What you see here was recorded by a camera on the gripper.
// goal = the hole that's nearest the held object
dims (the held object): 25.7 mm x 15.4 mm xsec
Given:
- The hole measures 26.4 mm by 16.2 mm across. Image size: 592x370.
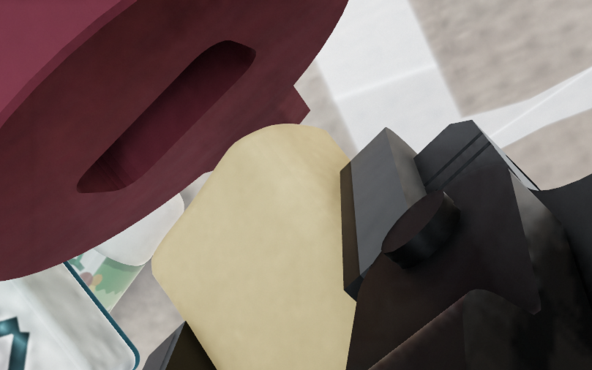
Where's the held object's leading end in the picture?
(232, 195)
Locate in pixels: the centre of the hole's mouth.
(168, 121)
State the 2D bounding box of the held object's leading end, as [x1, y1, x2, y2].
[147, 116, 319, 266]
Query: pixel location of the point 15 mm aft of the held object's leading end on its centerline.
(301, 291)
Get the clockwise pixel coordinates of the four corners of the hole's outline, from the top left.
(218, 34), (264, 53), (127, 190), (63, 194)
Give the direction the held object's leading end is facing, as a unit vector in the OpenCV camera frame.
[-0.54, -0.73, 0.42]
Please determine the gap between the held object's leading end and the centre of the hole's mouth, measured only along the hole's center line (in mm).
12.7
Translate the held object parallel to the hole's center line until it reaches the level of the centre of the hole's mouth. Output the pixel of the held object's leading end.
(166, 116)
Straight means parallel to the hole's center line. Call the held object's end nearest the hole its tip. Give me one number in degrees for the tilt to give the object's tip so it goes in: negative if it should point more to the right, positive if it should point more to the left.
+4°
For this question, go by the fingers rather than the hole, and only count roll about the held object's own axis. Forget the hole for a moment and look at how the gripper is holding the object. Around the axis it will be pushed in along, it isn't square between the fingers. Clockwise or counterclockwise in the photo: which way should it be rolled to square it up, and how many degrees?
clockwise, 15 degrees
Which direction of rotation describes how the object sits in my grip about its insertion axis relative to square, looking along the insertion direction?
Counterclockwise
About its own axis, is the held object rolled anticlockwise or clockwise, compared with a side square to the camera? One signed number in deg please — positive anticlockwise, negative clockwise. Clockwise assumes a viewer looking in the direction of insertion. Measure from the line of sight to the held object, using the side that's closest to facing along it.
34
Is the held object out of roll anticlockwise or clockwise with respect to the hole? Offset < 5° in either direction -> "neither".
anticlockwise
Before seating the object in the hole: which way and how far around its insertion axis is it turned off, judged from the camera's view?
counterclockwise 16°
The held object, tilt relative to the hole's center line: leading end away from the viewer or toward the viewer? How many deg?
16° away
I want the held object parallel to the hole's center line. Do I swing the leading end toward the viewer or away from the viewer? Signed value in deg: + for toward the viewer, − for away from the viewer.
16
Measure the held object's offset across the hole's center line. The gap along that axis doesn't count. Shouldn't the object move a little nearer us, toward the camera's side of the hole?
No
